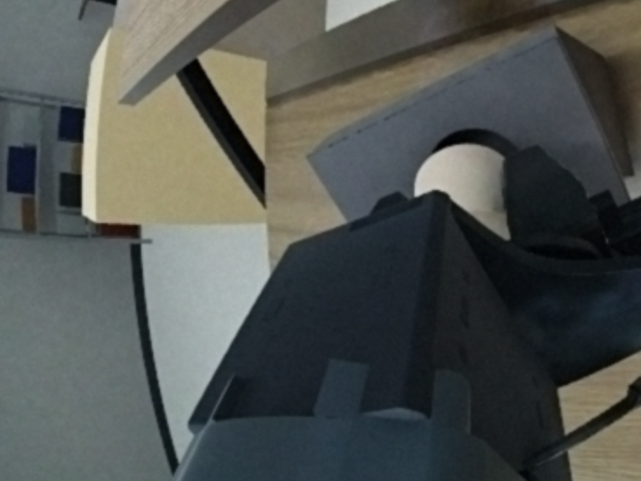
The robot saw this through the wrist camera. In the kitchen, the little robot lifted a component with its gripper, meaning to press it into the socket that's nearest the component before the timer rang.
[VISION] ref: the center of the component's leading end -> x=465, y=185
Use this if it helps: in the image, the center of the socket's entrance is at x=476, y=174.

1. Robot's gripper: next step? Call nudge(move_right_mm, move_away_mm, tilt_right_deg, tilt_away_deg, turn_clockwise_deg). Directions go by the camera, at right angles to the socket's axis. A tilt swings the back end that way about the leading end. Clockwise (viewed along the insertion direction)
nudge(2.3, 1.3, -12, -4, 0)
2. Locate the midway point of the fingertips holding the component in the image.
x=469, y=203
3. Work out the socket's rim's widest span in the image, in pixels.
99
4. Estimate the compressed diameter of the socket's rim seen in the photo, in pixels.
87
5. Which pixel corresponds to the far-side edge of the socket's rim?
x=463, y=214
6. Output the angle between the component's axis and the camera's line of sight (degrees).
35
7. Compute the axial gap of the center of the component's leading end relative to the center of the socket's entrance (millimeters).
11.6
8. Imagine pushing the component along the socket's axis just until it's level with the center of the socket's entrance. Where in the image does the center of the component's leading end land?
x=470, y=169
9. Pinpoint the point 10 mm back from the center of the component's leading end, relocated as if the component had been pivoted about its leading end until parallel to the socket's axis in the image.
x=459, y=202
